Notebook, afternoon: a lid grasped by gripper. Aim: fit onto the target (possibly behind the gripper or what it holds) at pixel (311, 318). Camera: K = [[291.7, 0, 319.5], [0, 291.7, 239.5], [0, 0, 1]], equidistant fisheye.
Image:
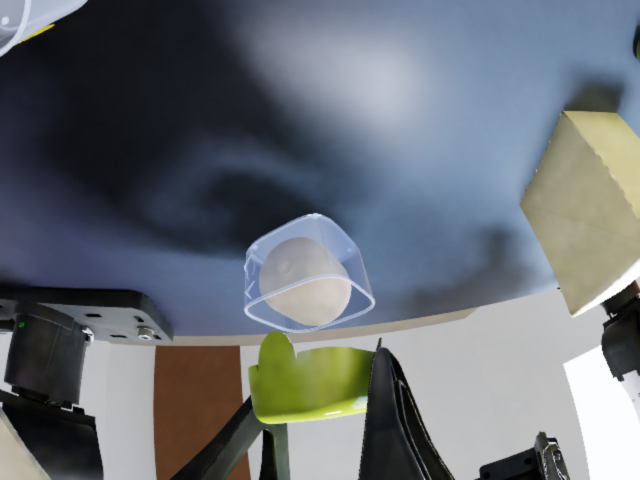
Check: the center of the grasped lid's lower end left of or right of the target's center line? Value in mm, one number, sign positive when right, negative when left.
-0.2
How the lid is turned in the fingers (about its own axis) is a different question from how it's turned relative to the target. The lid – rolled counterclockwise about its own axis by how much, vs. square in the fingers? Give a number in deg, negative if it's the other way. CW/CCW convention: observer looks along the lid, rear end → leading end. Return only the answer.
6.5
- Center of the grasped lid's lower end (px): (314, 341)
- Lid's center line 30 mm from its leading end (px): (325, 416)
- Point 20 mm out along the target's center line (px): (318, 366)
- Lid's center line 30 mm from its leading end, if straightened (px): (325, 416)
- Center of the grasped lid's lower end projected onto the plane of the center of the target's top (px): (311, 318)
